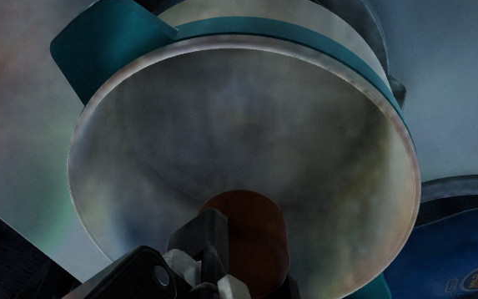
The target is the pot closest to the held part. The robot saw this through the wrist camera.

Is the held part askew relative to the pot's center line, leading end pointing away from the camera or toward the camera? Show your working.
If it were straight, the held part would be seen about 43° from end-on
It's seen about 40° from end-on
Its back end leans 43 - 40 = 3° toward the camera, so its leading end points away from the camera
So: away
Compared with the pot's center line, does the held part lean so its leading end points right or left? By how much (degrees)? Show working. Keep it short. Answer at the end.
Leading end at [240, 221]
20 mm back along its center line: [239, 263]
If it were straight, that would be at [234, 265]
The difference has a component of 4.3 px right
At about 3.24 px/mm, that's 4.3 / 3.24 = 1.3 mm
Its back end leans asin(1.3 / 20) = 4° that way, so its leading end points left
So: left, 4°
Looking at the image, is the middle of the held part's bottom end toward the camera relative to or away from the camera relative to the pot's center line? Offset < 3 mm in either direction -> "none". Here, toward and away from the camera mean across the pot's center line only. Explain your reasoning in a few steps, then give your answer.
Leading end at [240, 221], pot at [238, 202]
Gap along the axis ≈ 9.8 mm
Pushed straight in, it lands at [242, 202]
Its miss has a component of 0.3 px toward the camera
Scale that way ≈ 2.16 px/mm
Offset = 0.3 / 2.16 = 0.1 mm
So: none
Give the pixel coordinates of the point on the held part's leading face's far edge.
[236, 253]
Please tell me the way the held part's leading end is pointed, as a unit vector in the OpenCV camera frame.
[0.04, -0.51, 0.86]
